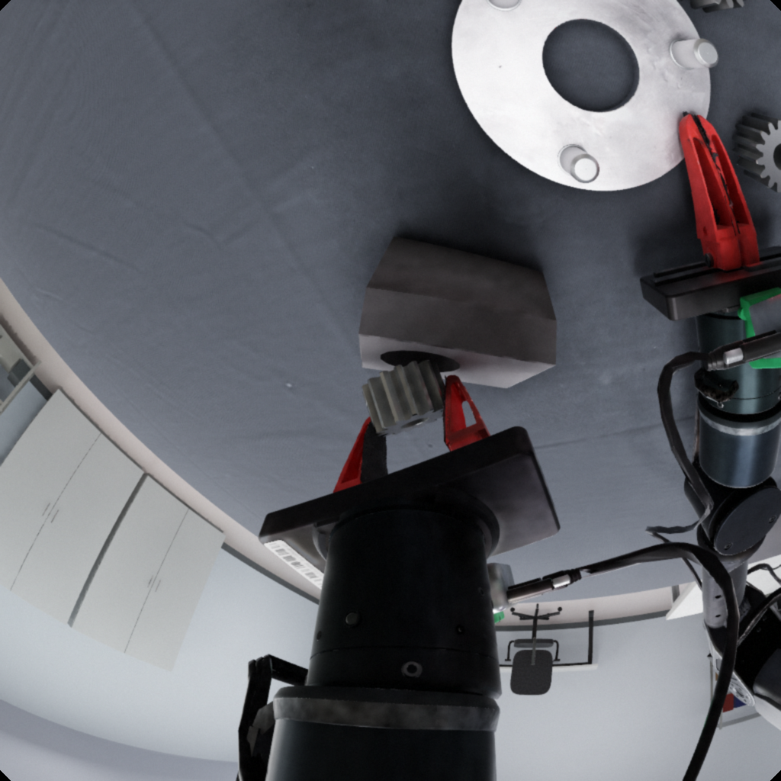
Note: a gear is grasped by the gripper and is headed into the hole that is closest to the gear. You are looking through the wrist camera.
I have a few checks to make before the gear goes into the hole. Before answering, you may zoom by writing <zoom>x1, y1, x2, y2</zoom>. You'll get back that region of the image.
<zoom>300, 320, 490, 510</zoom>
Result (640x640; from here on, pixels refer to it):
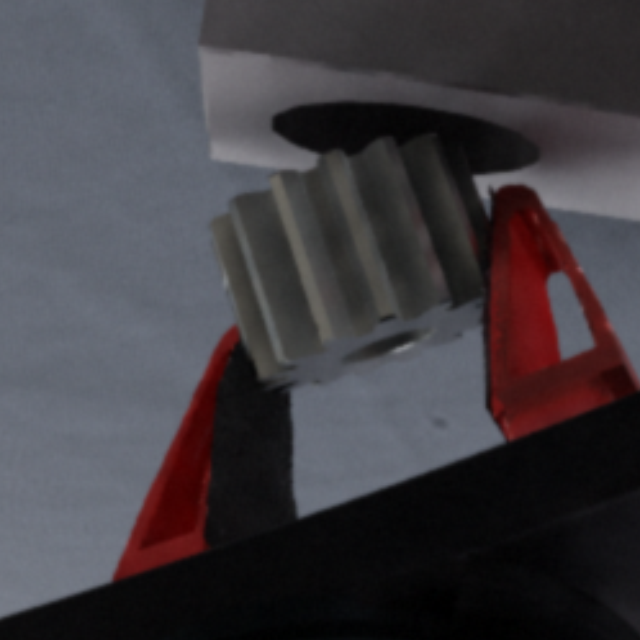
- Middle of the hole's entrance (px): (405, 141)
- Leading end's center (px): (335, 193)
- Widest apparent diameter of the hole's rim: 270 px
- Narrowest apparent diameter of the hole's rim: 66 px
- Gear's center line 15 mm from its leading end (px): (365, 280)
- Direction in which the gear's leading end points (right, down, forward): [-0.31, -0.91, 0.26]
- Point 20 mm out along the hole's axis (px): (390, 266)
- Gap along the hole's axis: 9 mm
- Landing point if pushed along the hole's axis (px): (343, 136)
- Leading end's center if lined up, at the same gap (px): (398, 199)
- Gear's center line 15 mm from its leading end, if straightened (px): (323, 286)
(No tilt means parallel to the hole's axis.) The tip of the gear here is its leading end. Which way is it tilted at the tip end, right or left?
left
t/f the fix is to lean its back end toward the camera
false
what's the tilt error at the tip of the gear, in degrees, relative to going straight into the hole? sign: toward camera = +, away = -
-7°
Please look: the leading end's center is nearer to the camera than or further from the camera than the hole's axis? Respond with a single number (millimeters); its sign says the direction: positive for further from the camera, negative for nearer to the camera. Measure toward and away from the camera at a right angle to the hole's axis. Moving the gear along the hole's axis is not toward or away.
1
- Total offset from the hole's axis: 10 mm
